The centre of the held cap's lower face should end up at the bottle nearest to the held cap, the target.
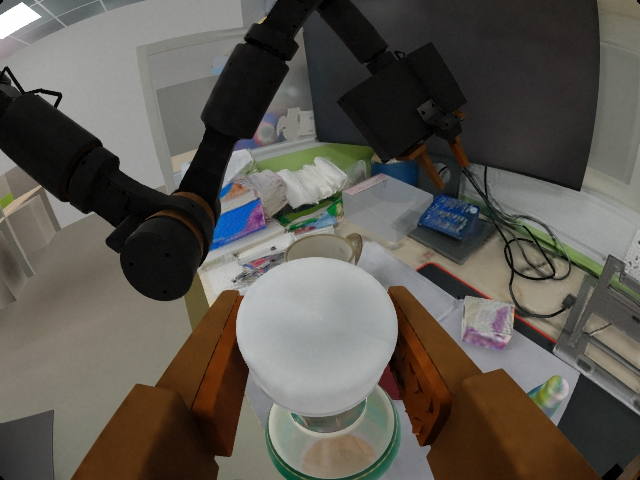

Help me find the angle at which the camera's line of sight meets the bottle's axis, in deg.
27 deg

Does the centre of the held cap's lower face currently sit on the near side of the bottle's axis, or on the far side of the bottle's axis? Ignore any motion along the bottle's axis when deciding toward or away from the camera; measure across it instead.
Near side

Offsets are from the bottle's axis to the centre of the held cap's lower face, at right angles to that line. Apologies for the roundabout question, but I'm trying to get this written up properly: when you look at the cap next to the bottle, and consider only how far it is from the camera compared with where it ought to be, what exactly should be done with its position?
Move it farther from the camera

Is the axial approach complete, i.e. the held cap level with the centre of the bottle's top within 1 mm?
No

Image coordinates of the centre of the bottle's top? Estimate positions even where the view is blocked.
(323, 385)

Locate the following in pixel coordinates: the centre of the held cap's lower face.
(316, 350)

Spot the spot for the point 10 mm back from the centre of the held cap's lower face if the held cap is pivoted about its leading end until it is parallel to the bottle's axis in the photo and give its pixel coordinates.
(311, 322)

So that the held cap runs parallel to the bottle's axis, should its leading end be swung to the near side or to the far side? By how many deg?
Near side, 12 deg

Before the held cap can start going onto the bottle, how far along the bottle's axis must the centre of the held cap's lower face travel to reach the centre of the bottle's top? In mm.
26 mm

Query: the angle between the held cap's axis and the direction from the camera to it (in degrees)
23 deg

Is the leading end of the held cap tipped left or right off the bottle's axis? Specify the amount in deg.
Left, 4 deg

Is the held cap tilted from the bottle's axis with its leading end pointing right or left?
Left

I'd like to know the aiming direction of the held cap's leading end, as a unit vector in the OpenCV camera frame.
[-0.02, 0.72, 0.69]

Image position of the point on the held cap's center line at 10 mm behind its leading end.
(316, 330)

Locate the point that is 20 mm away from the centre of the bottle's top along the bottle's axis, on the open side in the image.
(317, 350)

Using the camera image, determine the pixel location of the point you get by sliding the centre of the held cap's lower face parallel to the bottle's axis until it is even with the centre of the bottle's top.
(325, 397)
